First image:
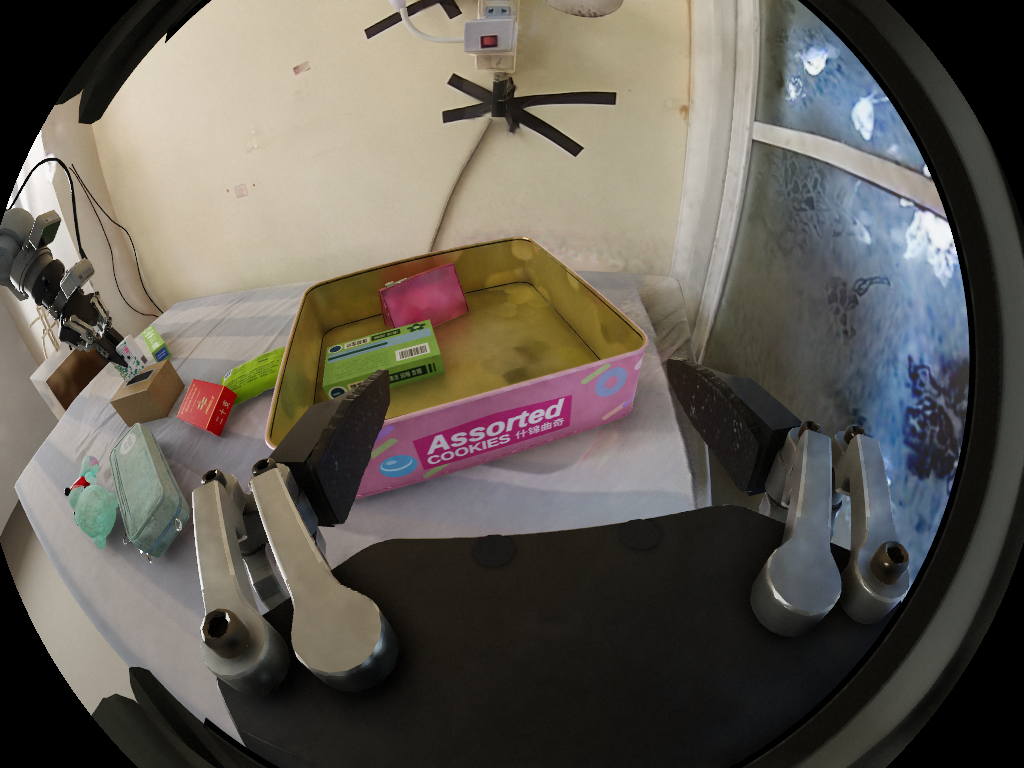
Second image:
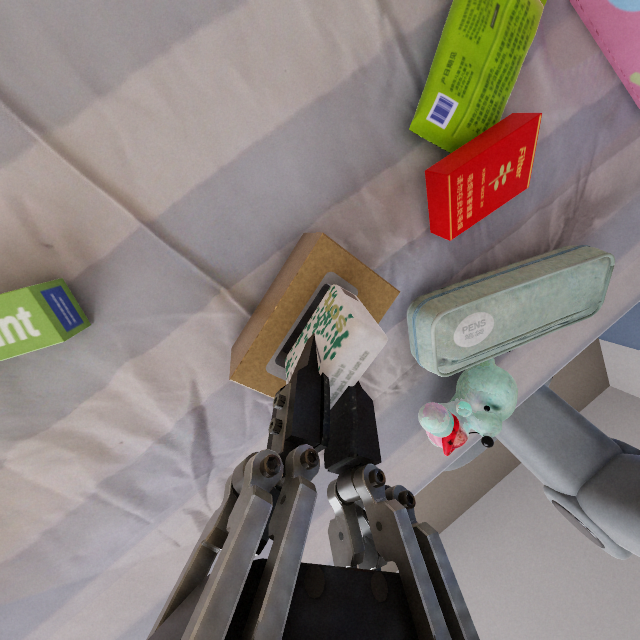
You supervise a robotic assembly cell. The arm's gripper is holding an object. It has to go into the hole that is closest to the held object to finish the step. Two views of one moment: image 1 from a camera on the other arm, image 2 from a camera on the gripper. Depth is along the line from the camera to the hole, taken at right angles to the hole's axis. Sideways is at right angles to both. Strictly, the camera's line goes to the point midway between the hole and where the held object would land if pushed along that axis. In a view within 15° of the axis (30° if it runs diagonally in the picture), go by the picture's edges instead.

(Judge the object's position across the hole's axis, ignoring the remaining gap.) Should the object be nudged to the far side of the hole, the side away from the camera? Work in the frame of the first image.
Yes

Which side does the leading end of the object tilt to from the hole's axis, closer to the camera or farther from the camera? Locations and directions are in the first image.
closer

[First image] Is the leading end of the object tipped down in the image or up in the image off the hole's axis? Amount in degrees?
up, 6 degrees

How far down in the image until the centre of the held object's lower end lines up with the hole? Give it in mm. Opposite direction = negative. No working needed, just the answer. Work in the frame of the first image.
2.9

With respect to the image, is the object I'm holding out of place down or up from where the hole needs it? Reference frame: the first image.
up

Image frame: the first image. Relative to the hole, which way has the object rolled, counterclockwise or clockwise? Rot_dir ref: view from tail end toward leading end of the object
counterclockwise

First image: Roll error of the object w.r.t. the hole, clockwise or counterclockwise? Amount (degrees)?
counterclockwise, 5 degrees

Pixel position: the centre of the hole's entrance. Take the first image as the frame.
(139, 377)

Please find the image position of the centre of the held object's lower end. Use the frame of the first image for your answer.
(138, 372)

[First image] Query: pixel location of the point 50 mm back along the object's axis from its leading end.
(118, 345)

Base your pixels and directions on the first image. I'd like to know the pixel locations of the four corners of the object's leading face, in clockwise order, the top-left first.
(131, 376), (150, 361), (145, 368), (126, 383)

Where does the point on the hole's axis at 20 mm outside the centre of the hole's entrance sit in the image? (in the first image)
(132, 366)

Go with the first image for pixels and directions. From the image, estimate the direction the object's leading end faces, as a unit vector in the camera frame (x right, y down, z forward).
[0.24, 0.71, 0.66]

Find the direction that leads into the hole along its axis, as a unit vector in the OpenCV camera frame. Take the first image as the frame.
[0.06, 0.75, 0.66]

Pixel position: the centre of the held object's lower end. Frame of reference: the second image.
(319, 328)

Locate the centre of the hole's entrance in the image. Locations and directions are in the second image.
(312, 330)

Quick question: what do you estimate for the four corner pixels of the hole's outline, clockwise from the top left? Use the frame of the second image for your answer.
(325, 281), (351, 298), (299, 375), (272, 362)

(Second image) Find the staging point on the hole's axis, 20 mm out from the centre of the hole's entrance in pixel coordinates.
(321, 342)

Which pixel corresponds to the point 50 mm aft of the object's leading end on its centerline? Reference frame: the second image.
(336, 383)

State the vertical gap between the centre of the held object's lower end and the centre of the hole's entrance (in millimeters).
8.1 mm

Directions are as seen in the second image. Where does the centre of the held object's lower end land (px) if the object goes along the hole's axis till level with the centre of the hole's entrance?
(315, 324)

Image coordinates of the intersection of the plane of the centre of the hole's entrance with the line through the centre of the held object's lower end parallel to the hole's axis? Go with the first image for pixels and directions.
(140, 377)

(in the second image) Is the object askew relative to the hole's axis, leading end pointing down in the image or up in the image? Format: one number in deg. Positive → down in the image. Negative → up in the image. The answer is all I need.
-8

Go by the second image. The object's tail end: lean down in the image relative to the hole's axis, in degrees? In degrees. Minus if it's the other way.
8
